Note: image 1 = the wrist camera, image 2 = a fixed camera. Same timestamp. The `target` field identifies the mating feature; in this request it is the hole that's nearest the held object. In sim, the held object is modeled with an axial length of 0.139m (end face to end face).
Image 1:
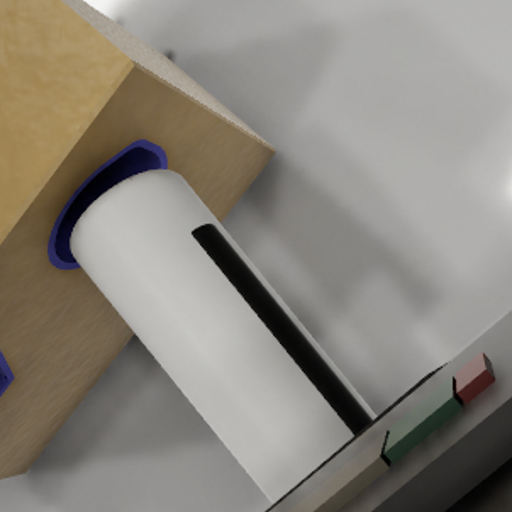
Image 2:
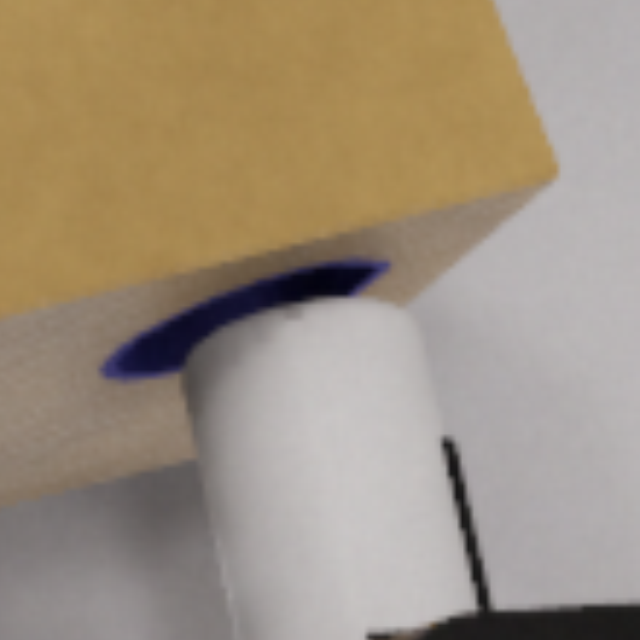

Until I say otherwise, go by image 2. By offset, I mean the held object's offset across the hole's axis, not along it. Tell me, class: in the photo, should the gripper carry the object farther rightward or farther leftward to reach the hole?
It should carry it farther leftward.
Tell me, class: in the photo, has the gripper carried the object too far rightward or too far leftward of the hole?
It has carried it too far rightward.
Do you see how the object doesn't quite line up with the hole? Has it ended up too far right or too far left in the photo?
It's ended up too far right.
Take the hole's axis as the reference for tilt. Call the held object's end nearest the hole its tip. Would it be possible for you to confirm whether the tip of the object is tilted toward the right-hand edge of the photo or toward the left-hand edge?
It is tilted toward the right-hand edge.
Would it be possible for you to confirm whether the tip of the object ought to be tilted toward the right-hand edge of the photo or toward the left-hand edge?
It ought to be tilted toward the left-hand edge.
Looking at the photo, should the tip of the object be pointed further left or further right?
It should be pointed further left.
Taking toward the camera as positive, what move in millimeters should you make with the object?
-2 mm
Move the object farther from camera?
Yes
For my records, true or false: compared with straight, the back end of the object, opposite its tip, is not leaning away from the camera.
True
